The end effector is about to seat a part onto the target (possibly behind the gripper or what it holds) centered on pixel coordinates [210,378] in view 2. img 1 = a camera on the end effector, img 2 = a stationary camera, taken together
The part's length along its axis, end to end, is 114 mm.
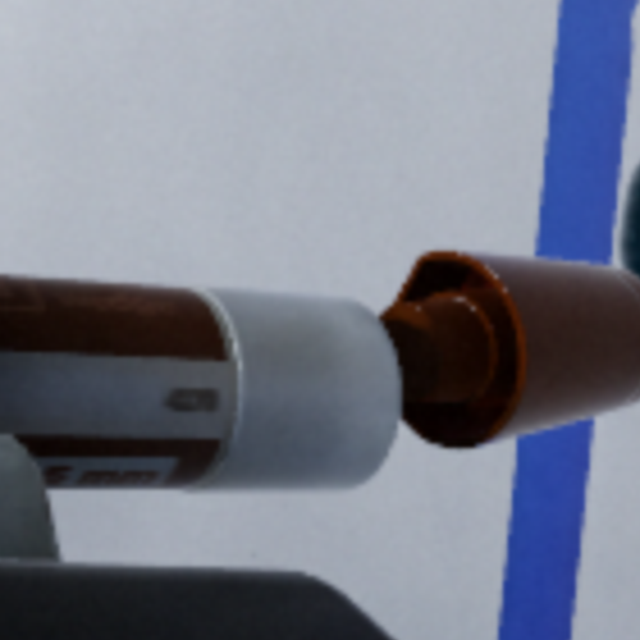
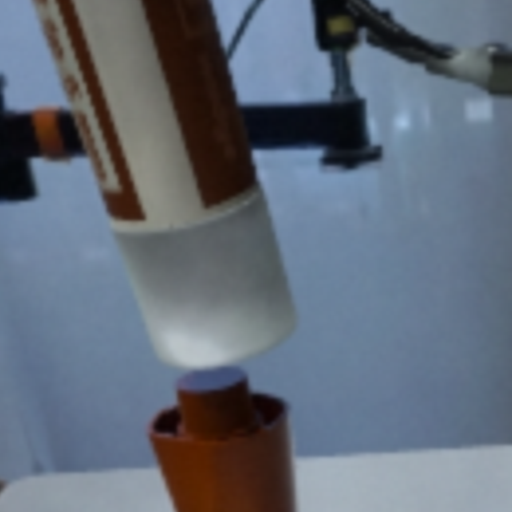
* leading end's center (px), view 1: x=338, y=392
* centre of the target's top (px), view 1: x=404, y=352
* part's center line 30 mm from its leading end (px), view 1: x=42, y=382
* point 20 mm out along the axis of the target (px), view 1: x=229, y=366
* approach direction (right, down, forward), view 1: [0.88, -0.01, 0.47]
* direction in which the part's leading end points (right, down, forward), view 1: [0.92, 0.08, 0.39]
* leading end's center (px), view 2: x=228, y=337
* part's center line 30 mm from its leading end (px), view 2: x=145, y=72
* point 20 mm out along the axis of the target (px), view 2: x=176, y=215
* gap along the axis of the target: 6 mm
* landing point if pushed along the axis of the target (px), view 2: x=237, y=382
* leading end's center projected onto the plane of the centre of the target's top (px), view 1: x=384, y=388
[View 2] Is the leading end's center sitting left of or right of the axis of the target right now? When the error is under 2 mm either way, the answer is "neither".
right
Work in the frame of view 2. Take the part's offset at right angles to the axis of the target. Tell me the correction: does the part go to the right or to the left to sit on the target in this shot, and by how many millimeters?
To the left, 3 millimeters
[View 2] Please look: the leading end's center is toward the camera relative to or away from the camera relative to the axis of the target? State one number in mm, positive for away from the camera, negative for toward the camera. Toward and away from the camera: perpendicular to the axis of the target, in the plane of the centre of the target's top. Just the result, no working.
-3
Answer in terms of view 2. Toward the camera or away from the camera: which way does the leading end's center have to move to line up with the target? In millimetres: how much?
away, 3 mm
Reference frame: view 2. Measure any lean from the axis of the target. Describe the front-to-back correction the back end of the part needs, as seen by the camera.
Leaning away from the camera
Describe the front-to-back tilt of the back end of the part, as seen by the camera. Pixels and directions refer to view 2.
Leaning toward the camera
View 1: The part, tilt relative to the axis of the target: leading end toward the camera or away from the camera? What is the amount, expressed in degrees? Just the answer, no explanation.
toward, 4 degrees
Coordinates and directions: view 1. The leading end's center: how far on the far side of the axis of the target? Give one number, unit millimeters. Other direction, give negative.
3
